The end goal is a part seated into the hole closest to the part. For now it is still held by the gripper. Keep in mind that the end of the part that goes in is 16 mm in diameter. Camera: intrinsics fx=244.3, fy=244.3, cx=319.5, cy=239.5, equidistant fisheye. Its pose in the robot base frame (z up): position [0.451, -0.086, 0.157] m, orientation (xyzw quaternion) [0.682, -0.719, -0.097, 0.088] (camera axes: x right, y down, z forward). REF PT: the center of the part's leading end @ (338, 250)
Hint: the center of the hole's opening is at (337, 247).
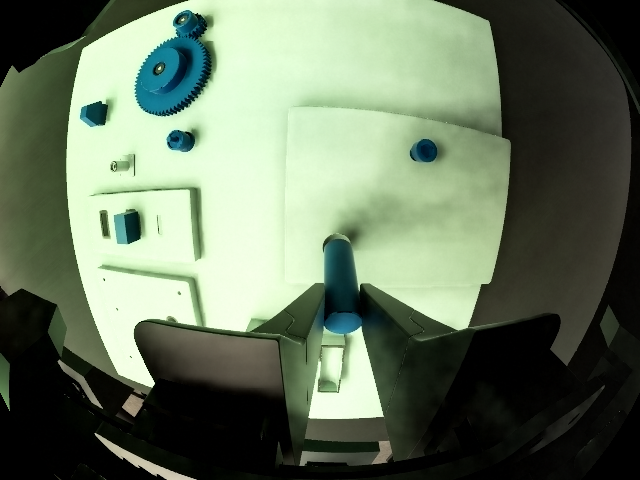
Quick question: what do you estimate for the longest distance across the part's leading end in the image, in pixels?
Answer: 29
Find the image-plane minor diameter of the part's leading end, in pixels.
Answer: 23
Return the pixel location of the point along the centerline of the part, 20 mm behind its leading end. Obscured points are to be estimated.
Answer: (340, 274)
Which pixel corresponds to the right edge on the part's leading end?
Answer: (352, 247)
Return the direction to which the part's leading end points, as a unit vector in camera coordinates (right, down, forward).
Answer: [0.02, -0.56, 0.82]
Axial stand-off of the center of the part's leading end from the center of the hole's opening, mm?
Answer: 9 mm
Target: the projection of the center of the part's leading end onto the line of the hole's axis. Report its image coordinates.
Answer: (338, 252)
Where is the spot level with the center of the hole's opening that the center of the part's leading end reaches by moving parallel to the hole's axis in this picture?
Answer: (337, 245)
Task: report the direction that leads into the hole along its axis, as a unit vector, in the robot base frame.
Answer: [0.00, 0.00, -1.00]
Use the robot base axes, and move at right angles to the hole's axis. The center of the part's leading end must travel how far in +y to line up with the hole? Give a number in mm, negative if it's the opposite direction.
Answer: 0
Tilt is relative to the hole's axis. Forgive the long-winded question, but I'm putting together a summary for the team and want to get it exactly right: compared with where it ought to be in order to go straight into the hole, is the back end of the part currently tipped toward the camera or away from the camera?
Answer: Away
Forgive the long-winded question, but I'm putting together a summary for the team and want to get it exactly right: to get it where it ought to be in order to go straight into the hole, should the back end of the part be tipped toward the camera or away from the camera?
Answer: Toward
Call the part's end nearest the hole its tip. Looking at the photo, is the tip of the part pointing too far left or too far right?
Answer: It's pointing too far right.
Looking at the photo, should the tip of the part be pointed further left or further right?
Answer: It should be pointed further left.
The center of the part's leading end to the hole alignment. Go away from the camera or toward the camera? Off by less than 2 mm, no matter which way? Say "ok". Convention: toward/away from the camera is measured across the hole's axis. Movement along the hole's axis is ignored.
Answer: ok
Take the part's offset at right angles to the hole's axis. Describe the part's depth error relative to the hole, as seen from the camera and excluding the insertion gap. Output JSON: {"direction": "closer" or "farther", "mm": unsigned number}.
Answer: {"direction": "closer", "mm": 1}
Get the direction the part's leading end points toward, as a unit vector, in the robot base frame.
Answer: [0.33, -0.03, -0.94]
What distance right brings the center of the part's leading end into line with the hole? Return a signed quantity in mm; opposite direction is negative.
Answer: 0
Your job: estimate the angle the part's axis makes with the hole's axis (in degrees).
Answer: 19
